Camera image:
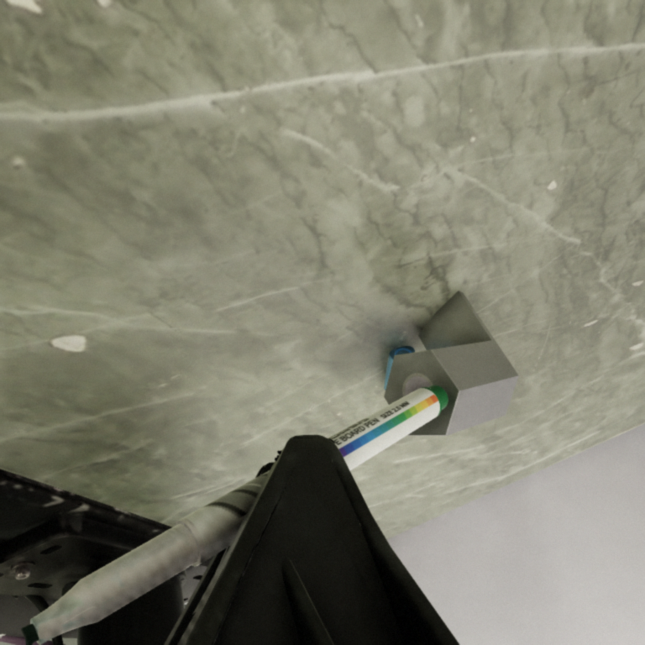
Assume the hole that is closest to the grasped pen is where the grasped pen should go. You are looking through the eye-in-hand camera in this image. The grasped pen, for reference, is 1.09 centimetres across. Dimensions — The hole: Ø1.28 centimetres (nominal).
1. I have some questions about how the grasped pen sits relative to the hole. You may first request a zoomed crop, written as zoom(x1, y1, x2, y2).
zoom(280, 270, 490, 480)
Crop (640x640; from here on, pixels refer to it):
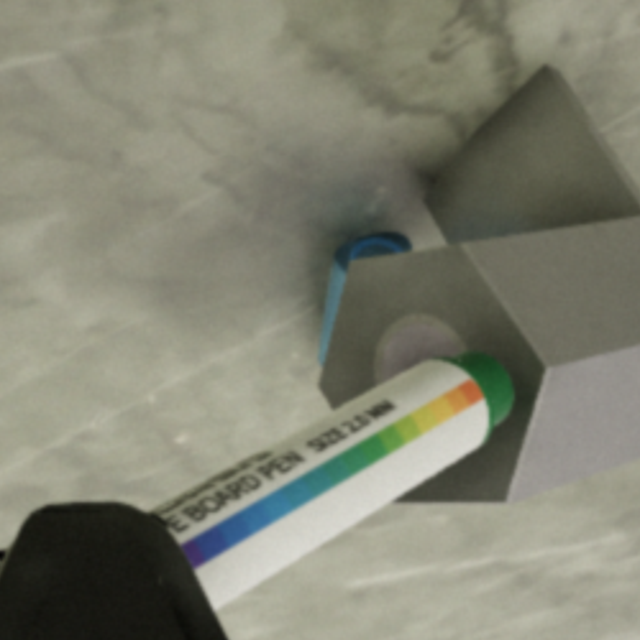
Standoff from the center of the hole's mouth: 2 mm
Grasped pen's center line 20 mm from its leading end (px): (381, 444)
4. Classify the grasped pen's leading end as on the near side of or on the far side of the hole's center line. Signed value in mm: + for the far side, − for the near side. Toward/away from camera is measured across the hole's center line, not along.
-9
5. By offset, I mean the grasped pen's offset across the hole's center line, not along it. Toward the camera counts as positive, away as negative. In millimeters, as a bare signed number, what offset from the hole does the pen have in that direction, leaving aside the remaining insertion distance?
9
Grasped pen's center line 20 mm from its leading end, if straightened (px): (367, 415)
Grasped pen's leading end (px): (480, 386)
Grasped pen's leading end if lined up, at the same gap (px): (414, 380)
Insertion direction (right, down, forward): [0.75, -0.06, 0.66]
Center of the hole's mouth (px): (424, 377)
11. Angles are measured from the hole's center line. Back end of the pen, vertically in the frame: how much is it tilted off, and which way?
9.3°, down
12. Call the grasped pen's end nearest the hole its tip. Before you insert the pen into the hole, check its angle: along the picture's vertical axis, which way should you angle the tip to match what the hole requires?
Down
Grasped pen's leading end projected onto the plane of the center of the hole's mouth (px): (490, 383)
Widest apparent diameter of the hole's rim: 109 px
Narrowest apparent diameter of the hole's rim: 84 px
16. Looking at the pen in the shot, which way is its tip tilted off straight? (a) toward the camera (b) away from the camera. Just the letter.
b
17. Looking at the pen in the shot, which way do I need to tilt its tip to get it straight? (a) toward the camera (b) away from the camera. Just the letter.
a
